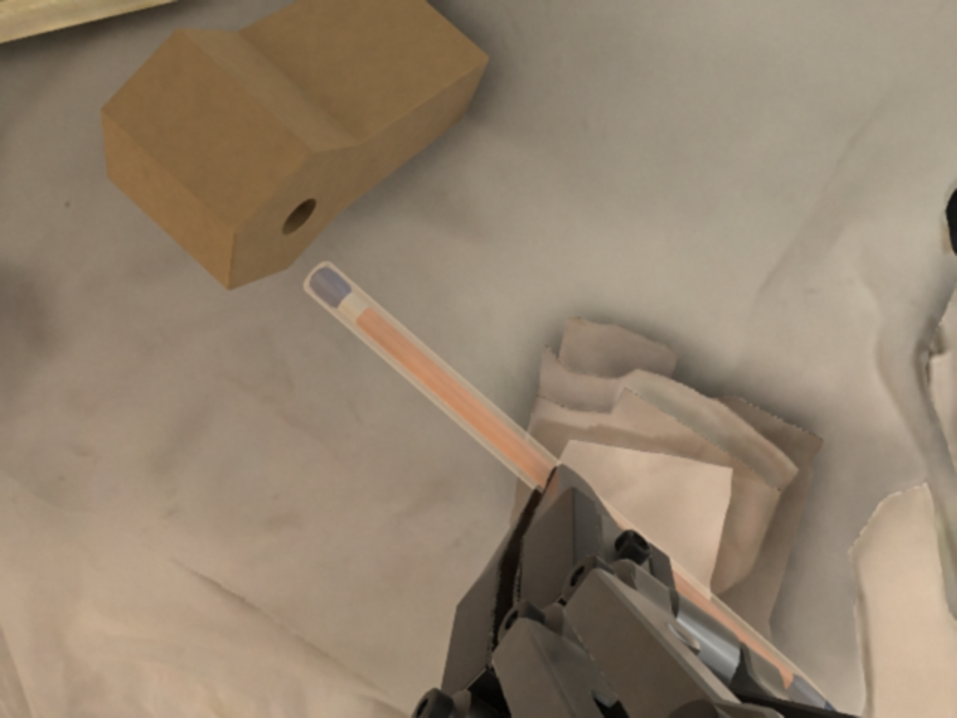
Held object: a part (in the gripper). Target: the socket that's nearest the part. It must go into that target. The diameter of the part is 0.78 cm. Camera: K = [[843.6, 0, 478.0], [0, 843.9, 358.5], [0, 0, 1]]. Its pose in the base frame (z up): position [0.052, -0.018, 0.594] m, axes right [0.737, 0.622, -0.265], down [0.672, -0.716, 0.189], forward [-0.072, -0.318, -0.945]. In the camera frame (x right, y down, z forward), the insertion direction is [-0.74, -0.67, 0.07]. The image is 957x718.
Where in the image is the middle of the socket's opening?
(299,216)
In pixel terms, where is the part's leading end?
(314,273)
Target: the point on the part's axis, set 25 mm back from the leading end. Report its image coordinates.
(406,353)
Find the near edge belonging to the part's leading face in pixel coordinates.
(310,270)
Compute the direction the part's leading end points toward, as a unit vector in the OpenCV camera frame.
[-0.76, -0.65, 0.06]
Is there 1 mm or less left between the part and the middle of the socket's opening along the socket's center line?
No
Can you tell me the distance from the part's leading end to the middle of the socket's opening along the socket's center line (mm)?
11.1
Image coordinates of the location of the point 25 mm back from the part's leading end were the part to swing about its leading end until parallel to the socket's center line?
(403,355)
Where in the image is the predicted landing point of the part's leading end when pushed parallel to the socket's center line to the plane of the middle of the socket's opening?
(275,237)
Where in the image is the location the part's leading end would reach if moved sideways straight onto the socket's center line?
(337,252)
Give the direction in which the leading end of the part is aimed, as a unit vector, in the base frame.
[-1.00, -0.02, 0.02]
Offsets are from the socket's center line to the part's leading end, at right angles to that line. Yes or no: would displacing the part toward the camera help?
No
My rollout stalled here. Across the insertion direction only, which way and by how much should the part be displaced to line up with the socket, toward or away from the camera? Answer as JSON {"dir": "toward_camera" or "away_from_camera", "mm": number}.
{"dir": "away_from_camera", "mm": 1.6}
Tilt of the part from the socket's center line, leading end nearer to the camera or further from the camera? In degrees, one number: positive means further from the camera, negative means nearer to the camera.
-1
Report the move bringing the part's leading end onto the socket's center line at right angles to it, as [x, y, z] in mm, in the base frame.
[0.0, 5.5, -3.8]
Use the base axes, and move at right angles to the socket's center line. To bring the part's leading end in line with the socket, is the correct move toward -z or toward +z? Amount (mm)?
3.8 mm -z
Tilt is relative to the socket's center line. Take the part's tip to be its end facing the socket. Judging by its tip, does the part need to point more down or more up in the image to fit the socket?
up
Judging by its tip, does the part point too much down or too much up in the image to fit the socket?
down
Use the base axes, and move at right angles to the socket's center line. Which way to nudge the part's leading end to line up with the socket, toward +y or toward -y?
+y
